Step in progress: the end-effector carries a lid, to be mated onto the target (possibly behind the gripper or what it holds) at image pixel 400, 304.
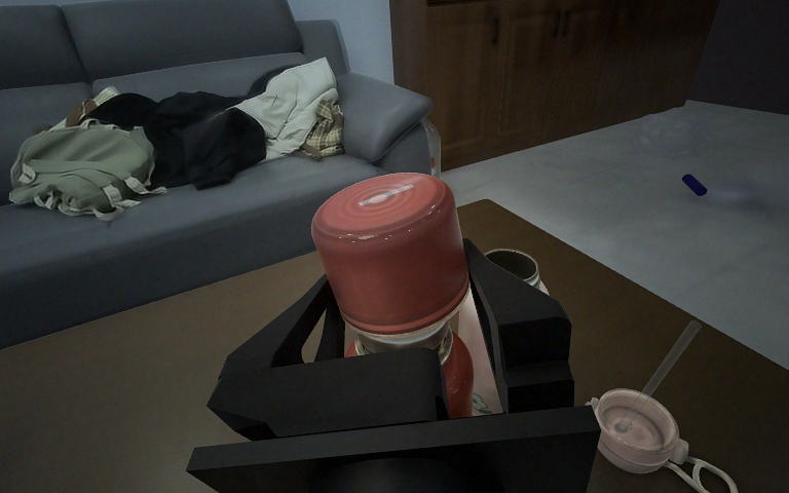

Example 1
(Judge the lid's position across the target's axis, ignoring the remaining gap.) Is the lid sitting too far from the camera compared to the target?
No
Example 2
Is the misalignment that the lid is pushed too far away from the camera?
No
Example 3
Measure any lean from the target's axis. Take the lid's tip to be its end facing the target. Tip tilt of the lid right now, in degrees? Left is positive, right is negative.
-9°
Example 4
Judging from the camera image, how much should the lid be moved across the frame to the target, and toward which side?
2 mm toward the left
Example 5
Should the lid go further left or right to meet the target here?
left
